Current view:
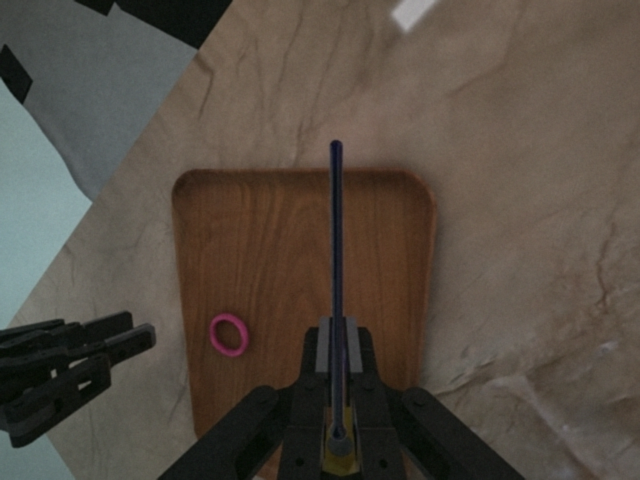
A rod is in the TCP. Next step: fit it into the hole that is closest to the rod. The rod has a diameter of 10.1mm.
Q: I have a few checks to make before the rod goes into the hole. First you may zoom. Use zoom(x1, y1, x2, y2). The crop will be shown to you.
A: zoom(290, 350, 420, 480)
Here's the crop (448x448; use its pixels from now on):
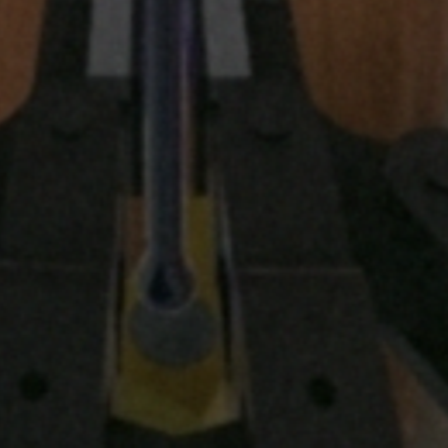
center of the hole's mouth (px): (172, 326)
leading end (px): (166, 300)
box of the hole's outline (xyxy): [131, 291, 214, 364]
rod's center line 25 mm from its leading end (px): (165, 169)
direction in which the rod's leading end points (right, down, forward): [0.02, 0.98, 0.21]
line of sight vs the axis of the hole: 44°
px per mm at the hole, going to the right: 5.7
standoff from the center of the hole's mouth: 14.8 mm
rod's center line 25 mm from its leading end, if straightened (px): (171, 170)

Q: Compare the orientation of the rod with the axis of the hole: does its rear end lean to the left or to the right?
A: left

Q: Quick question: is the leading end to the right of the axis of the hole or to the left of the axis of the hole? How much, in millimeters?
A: 1.2 mm left

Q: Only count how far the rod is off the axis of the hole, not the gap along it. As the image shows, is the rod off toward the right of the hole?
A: No

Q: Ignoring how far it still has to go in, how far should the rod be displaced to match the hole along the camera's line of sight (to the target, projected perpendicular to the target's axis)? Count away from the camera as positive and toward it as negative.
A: +9.2 mm

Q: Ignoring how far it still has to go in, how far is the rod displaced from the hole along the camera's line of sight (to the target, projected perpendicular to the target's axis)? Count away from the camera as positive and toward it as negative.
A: -9.2 mm
